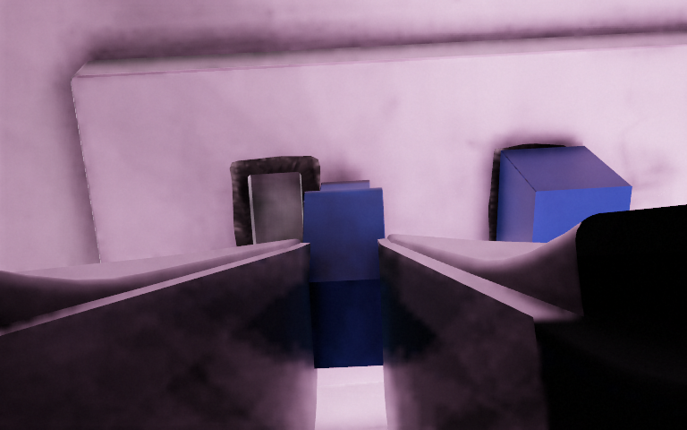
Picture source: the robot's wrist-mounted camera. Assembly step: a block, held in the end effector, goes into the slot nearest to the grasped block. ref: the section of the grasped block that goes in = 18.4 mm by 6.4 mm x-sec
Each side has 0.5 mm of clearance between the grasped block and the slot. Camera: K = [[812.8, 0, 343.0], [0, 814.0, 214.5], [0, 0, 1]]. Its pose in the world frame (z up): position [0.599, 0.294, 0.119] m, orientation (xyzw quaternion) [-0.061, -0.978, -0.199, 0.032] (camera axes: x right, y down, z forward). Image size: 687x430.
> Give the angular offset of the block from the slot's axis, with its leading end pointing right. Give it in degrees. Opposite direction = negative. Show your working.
Leading end at (349, 247)
20 mm back along its center line: (347, 301)
If it were straight, that would be at (366, 321)
The difference has a component of 16.0 px left
At about 8.87 px/mm, that's 16.0 / 8.87 = 1.8 mm
Its tail end leans asin(1.8 / 20) = 5° that way, so its leading end points right
Answer: 5
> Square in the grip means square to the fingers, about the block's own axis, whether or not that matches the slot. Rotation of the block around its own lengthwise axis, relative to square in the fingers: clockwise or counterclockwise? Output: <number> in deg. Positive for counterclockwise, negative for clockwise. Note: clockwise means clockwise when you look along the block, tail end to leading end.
1
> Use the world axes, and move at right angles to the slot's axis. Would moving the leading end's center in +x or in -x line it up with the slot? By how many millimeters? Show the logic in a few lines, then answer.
Move right ≈ -9.5 mm, along [-1.00, 0.00, 0.00]
Move away from the camera ≈ -0.8 mm, along [0.00, 1.00, 0.00]
x: -9.5 × -1.0 + -0.8 × 0.0 = 9.5 mm
Answer: +x, 9.5 mm
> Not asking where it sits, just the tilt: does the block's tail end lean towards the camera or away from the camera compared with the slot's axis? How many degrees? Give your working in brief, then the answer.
Leading end at (349, 247)
20 mm back along its center line: (347, 301)
If it were straight, that would be at (366, 321)
The difference has a component of 21.4 px towards the camera
At about 7.76 px/mm, that's 21.4 / 7.76 = 2.8 mm
Its tail end leans asin(2.8 / 20) = 8° that way, so its leading end points away from the camera
Answer: towards, 8°
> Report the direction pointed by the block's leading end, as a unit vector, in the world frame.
[-0.09, 0.14, -0.99]
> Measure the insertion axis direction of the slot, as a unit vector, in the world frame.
[0.00, 0.00, -1.00]
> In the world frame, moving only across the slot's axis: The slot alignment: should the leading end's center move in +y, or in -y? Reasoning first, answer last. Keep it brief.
Move right ≈ -9.5 mm, along [-1.00, 0.00, 0.00]
Move away from the camera ≈ -0.8 mm, along [0.00, 1.00, 0.00]
y: -9.5 × 0.0 + -0.8 × 1.0 = -0.8 mm
Answer: -y
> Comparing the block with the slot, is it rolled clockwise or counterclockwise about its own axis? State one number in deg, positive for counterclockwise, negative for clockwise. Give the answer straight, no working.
1
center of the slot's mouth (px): (278, 238)
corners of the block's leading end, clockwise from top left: (321, 182), (369, 179), (376, 309), (330, 311)
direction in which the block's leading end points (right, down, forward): [0.02, -0.26, 0.96]
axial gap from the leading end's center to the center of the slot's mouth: 4.2 mm
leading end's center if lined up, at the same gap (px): (279, 250)
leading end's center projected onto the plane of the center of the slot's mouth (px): (346, 234)
